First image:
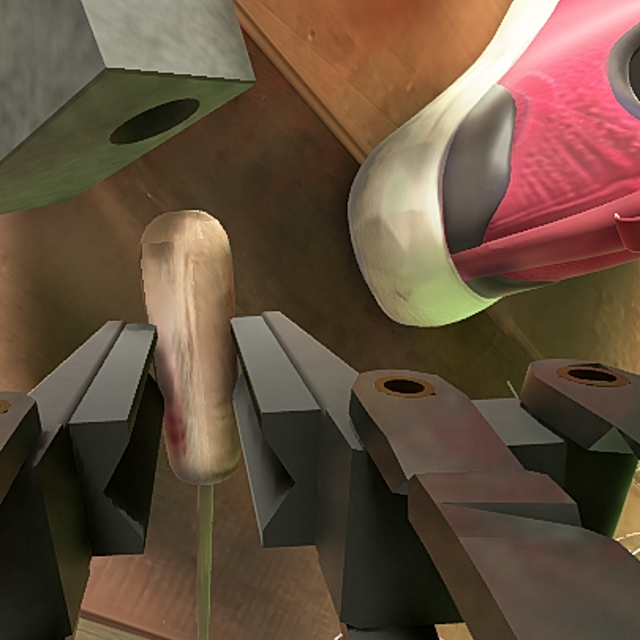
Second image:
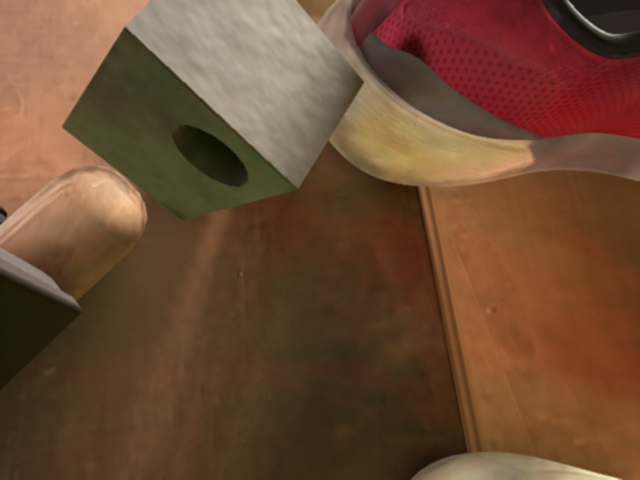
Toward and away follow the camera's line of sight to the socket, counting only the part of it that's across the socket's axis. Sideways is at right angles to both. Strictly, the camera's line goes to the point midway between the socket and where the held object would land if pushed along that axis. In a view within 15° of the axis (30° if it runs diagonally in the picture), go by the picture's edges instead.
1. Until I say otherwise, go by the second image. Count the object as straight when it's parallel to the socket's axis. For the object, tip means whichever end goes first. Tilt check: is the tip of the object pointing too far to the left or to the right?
right
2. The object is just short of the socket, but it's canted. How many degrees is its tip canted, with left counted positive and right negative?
-9°
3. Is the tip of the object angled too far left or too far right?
Too far right
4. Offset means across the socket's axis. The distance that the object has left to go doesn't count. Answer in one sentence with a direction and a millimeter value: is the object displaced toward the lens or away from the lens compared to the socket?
It is displaced 10.0 mm toward the lens.
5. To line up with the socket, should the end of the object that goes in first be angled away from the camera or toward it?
away
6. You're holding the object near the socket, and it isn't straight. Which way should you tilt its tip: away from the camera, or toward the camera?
away
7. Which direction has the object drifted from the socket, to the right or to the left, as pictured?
It has drifted to the left.
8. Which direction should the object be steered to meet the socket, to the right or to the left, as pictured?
It should be steered to the right.
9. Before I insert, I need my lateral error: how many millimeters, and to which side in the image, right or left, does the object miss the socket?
11.7 mm, left
